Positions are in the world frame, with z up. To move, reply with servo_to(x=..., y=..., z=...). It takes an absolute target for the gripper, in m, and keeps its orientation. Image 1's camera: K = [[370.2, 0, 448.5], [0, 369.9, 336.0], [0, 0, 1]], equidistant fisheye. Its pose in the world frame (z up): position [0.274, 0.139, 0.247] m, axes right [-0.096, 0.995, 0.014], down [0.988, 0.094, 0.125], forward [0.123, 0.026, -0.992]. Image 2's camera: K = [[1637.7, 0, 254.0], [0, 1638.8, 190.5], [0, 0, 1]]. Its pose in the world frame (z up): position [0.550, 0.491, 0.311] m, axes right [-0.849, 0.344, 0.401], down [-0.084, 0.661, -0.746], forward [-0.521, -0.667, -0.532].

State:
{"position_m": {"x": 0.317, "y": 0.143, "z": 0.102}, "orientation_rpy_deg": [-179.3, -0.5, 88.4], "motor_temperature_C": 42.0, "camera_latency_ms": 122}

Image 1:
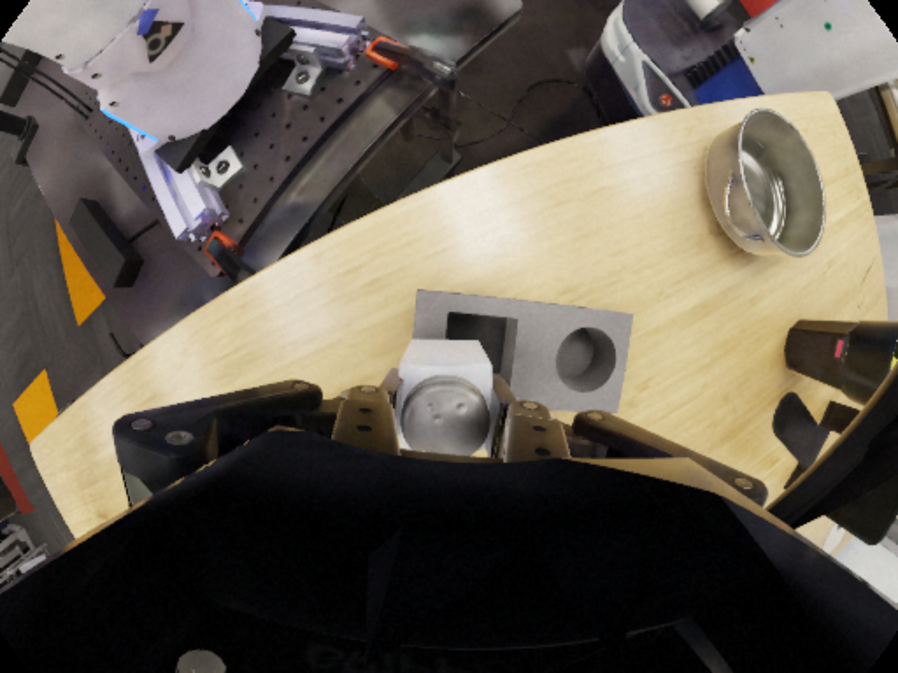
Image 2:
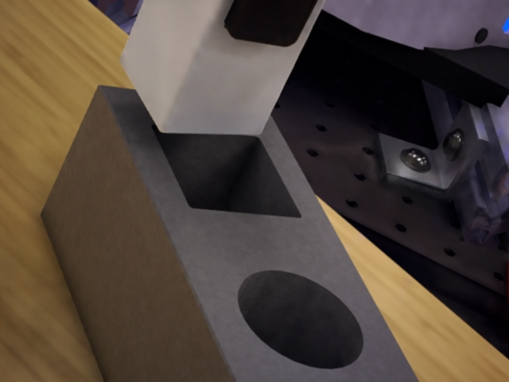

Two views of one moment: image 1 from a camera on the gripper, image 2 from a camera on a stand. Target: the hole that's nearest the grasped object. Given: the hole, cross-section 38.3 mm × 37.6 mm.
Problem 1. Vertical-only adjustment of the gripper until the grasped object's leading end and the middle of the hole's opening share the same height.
servo_to(x=0.317, y=0.143, z=0.090)
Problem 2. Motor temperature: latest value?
42.0 C
